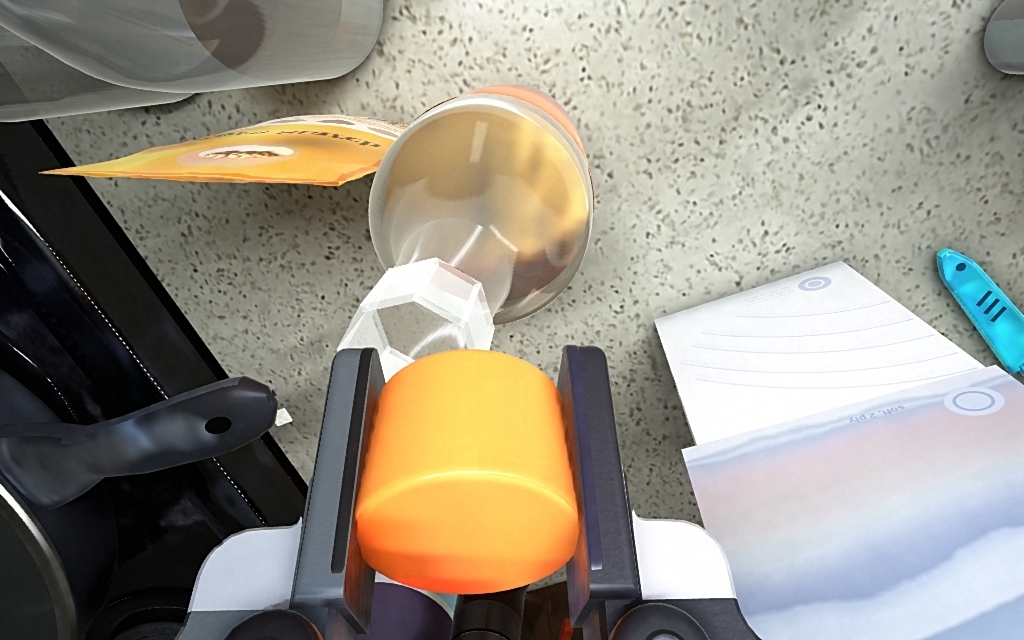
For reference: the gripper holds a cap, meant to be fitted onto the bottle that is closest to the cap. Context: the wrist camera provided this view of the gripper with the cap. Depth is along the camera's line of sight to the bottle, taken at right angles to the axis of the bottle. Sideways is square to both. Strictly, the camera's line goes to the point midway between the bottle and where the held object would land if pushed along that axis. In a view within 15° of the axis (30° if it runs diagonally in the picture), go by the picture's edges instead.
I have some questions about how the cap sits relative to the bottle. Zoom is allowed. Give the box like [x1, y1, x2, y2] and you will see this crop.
[220, 100, 740, 620]
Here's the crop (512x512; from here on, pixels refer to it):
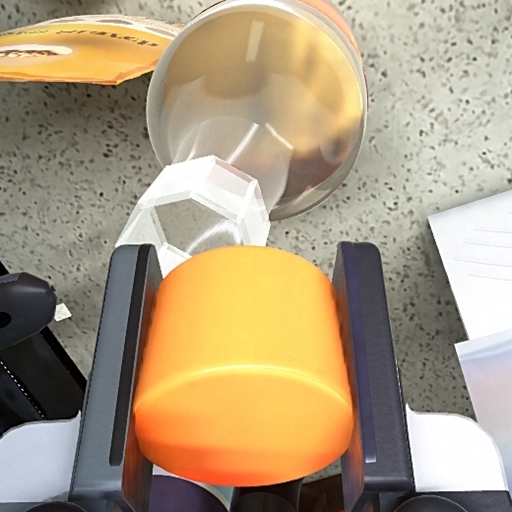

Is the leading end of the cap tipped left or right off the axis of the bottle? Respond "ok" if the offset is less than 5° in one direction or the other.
Left

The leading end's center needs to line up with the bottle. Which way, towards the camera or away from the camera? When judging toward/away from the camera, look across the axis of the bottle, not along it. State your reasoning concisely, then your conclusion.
Leading end at [247, 309], bottle at [187, 257]
Gap along the axis ≈ 7.8 mm
Pushed straight on, it lands at [253, 285]
Its miss has a component of 4.2 px away from the camera
Scale that way ≈ 4.88 px/mm
Offset = 4.2 / 4.88 = 0.9 mm
Answer: Towards

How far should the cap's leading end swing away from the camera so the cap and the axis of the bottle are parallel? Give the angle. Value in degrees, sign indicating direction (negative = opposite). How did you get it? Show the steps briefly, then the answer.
Leading end at [247, 309]
20 mm back along its center line: [244, 418]
If it were straight, that would be at [226, 389]
The difference has a component of 26.5 px away from the camera
At about 5.69 px/mm, that's 26.5 / 5.69 = 4.7 mm
Its back end leans asin(4.7 / 20) = 14° that way, so its leading end points towards the camera
Answer: +14
